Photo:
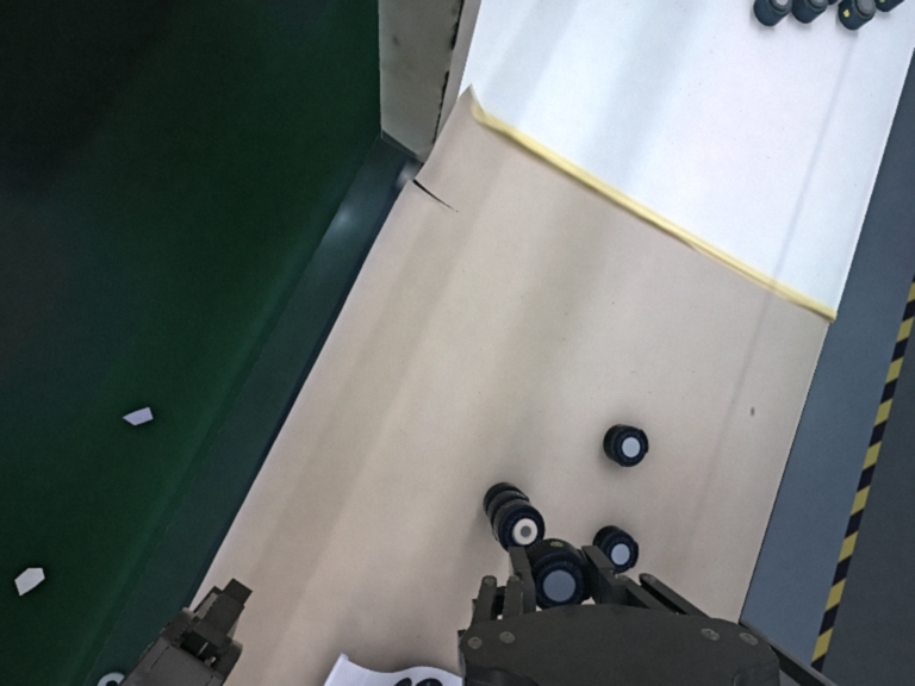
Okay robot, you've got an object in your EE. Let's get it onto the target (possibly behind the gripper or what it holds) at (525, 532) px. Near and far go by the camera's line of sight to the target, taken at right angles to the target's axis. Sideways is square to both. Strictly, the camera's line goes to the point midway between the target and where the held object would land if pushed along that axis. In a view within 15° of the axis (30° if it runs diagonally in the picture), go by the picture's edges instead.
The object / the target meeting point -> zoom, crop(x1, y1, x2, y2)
crop(490, 480, 640, 630)
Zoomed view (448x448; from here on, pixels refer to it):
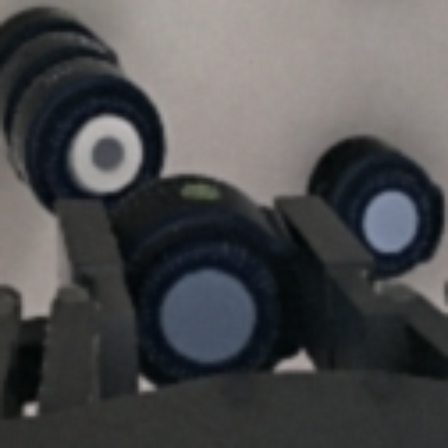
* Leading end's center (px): (192,262)
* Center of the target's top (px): (108,155)
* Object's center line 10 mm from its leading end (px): (210,306)
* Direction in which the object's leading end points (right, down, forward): [0.01, -0.03, 1.00]
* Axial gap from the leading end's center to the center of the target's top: 37 mm
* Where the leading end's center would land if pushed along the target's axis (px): (108,156)
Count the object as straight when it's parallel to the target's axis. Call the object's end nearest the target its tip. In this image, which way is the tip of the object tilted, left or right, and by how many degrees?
Right, 12 degrees
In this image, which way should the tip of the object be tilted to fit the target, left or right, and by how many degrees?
Left, 12 degrees
